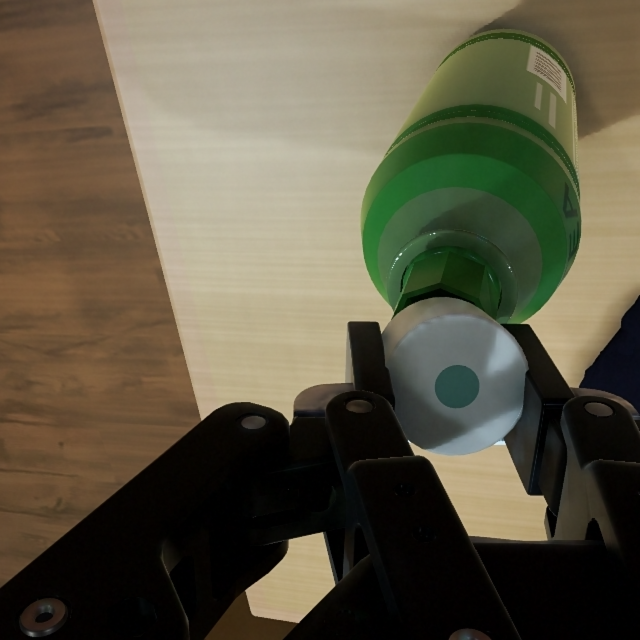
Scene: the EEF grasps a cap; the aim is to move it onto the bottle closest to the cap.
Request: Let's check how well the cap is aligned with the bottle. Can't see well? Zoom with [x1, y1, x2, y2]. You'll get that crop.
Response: [350, 230, 600, 480]
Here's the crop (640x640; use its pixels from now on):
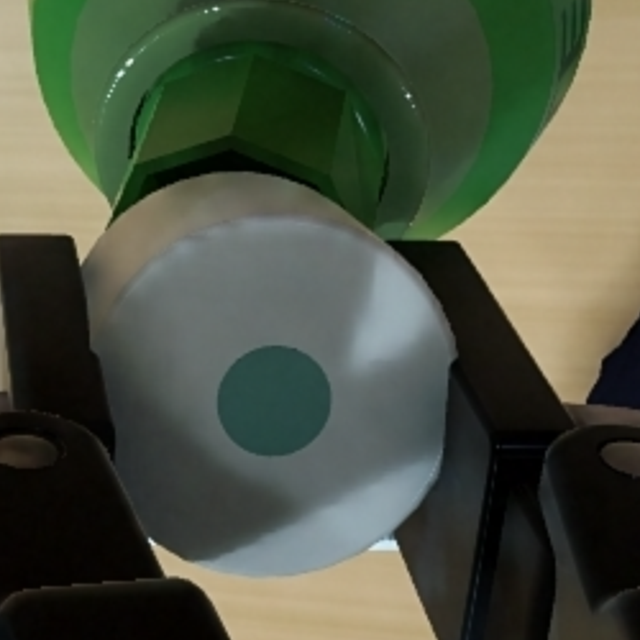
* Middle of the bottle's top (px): x=231, y=252
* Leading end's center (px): x=229, y=336
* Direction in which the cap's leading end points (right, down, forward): [-0.01, -0.19, 0.98]
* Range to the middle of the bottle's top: 17.9 cm
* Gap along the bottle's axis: 10 mm
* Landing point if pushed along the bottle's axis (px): x=243, y=278
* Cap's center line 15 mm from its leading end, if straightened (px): x=203, y=436
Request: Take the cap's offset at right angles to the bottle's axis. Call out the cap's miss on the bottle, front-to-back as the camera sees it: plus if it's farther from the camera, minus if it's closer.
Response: +2 mm
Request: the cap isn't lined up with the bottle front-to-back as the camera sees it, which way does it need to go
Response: forward, toward the camera
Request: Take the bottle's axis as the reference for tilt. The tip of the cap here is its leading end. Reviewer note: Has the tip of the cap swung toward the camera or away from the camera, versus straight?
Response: The tip has swung 23° away from the camera.
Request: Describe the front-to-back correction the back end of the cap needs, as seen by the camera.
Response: Leaning away from the camera
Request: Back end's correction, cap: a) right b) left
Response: b
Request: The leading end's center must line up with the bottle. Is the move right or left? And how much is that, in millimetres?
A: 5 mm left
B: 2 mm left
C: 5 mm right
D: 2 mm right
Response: B
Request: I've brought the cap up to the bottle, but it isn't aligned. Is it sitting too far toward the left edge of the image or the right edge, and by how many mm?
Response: The right edge, 2 mm
